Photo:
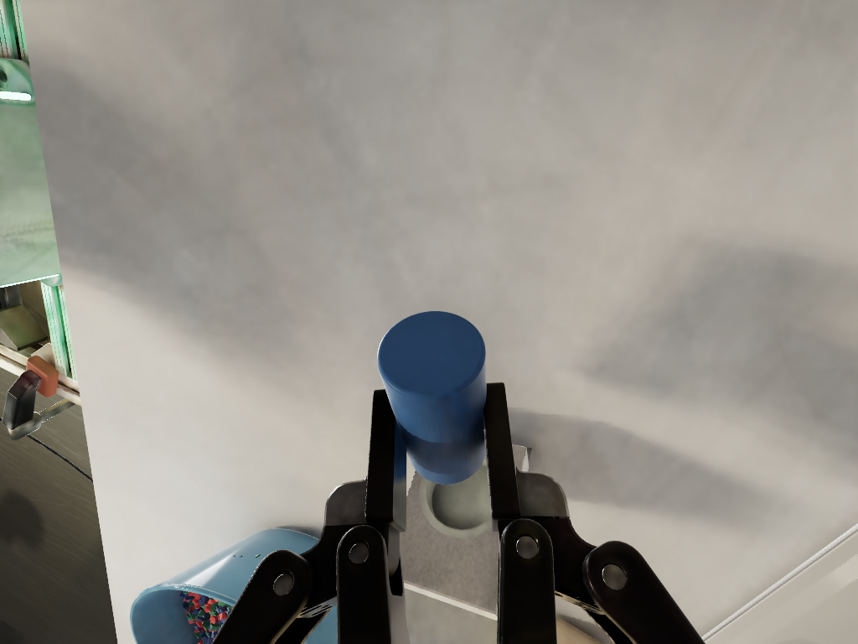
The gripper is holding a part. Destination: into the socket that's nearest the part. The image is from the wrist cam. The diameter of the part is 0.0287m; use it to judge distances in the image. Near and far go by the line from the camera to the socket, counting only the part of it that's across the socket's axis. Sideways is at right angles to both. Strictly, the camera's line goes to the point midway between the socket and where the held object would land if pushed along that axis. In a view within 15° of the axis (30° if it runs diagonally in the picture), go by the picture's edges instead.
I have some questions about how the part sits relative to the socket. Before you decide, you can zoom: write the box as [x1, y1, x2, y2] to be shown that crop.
[300, 280, 570, 550]
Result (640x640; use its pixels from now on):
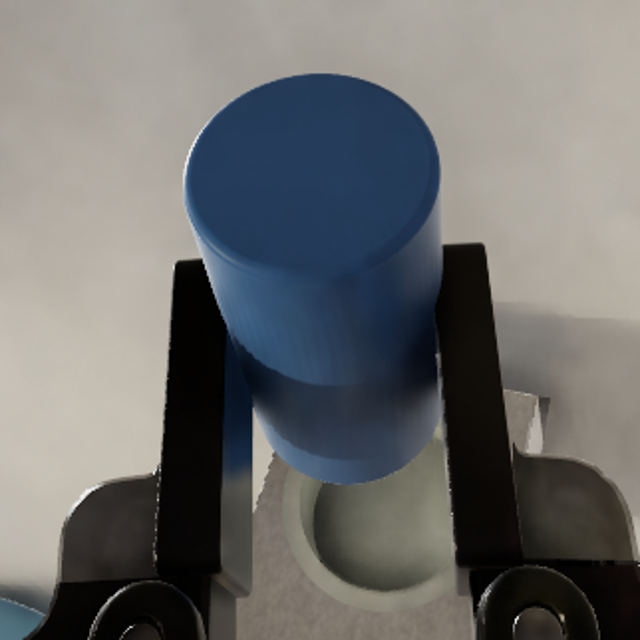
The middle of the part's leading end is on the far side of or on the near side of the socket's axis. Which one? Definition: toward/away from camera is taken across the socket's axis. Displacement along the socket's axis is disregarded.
Far side
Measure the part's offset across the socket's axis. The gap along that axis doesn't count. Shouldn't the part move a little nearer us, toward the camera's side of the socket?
Yes
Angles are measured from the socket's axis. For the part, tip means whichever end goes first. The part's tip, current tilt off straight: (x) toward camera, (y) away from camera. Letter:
y
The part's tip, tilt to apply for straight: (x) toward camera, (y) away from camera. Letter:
x
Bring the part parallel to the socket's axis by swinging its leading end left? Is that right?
No
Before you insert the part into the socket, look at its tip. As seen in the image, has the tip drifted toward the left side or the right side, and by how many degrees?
The left side, 6 degrees
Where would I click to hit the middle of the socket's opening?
[385, 496]
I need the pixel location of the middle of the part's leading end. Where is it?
[349, 392]
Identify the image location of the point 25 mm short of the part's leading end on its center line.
[335, 311]
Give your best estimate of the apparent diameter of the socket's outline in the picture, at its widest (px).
181
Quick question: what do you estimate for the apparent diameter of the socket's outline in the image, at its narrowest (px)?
174
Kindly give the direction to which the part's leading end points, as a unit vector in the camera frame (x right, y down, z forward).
[0.11, 0.65, 0.75]
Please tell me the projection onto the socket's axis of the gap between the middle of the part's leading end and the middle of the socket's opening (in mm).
25
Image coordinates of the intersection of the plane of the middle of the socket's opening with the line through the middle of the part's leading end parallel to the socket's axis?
[376, 454]
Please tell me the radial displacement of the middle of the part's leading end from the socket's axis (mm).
7
